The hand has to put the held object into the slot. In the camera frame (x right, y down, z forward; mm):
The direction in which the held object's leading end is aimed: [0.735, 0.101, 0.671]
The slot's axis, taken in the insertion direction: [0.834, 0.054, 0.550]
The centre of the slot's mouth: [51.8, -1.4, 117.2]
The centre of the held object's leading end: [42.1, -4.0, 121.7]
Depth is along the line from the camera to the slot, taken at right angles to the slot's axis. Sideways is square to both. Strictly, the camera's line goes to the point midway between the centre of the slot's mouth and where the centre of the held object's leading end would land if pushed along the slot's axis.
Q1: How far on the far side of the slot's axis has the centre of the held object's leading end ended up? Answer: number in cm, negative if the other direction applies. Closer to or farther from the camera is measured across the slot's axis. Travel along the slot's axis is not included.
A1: 0.9
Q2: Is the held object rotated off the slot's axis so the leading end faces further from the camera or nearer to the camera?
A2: further
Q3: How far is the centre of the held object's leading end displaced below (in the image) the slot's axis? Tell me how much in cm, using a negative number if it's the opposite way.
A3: -0.1
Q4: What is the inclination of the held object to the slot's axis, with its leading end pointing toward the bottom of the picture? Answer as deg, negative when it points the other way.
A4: 3.7
